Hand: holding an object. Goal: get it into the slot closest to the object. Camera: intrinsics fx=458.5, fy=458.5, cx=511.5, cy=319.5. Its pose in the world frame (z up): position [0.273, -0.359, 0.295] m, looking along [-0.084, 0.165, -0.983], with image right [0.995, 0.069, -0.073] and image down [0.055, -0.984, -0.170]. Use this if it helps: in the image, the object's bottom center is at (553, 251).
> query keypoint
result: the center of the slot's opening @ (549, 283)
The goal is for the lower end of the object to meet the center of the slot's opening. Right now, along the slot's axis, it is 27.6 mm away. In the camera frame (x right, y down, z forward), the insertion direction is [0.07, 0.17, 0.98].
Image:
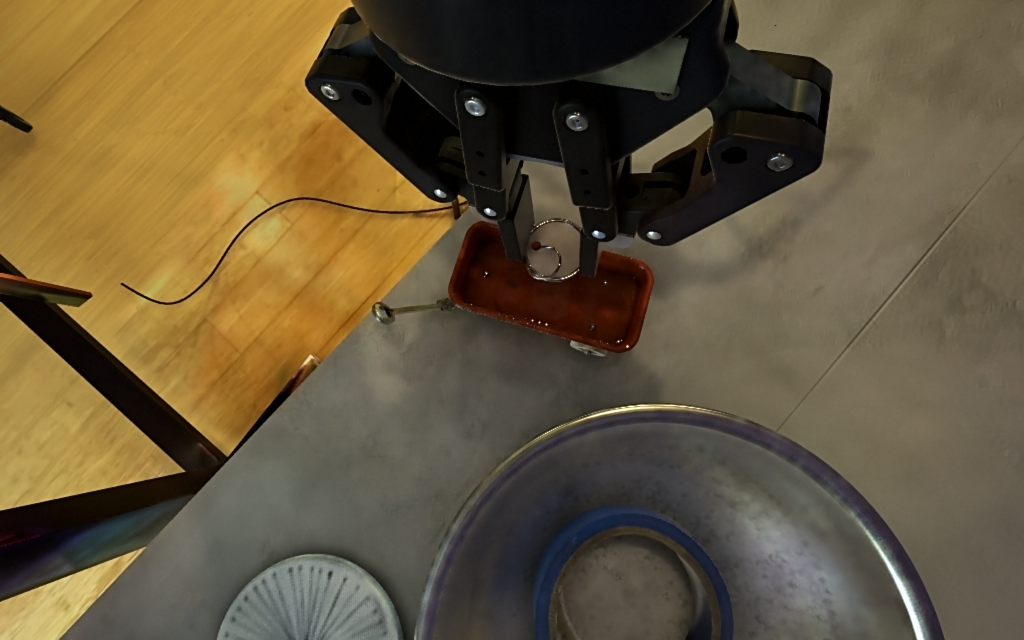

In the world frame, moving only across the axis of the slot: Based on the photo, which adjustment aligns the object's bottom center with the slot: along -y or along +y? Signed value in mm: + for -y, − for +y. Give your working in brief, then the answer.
Move right ≈ -1.4 mm, along [1.00, 0.01, 0.00]
Move farther from the camera ≈ -7.9 mm, along [-0.01, 1.00, 0.00]
y: -1.4 × 0.01 + -7.9 × 1.0 = -7.9 mm
Answer: 7.9

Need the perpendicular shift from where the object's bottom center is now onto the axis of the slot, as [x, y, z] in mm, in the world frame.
[-1.3, -7.9, 0.0]

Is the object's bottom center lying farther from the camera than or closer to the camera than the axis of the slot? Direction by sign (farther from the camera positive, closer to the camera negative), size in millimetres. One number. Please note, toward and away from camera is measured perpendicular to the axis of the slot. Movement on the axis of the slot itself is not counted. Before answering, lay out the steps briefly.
Bottom at (553, 251), slot at (549, 283)
Gap along the axis ≈ 27.6 mm
Pushed straight in, it lands at (553, 268)
Its miss has a component of 15.0 px farther from the camera
Scale that way ≈ 1.89 px/mm
Offset = 15.0 / 1.89 = 7.9 mm
Answer: 7.9

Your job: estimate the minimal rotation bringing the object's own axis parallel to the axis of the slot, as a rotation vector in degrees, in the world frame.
[7, 3, 0]

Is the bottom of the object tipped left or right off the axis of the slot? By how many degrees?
right, 3 degrees

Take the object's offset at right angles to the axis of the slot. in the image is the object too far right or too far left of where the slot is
too far right

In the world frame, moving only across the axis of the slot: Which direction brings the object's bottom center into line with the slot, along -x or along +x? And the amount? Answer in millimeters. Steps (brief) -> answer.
Move right ≈ -1.4 mm, along [1.00, 0.01, 0.00]
Move farther from the camera ≈ -7.9 mm, along [-0.01, 1.00, 0.00]
x: -1.4 × 1.0 + -7.9 × -0.01 = -1.3 mm
Answer: -x, 1.3 mm

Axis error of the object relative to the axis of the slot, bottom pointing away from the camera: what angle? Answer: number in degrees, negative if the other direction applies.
-7

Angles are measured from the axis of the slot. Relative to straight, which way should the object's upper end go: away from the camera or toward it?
Its upper end should go toward the camera.

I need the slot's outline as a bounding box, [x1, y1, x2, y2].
[449, 221, 652, 350]

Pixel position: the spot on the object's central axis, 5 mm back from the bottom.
(553, 246)

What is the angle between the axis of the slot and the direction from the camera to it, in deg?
14 degrees

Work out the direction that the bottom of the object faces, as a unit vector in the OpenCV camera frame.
[0.12, 0.29, 0.95]

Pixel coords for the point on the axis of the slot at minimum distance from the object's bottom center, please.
(550, 268)
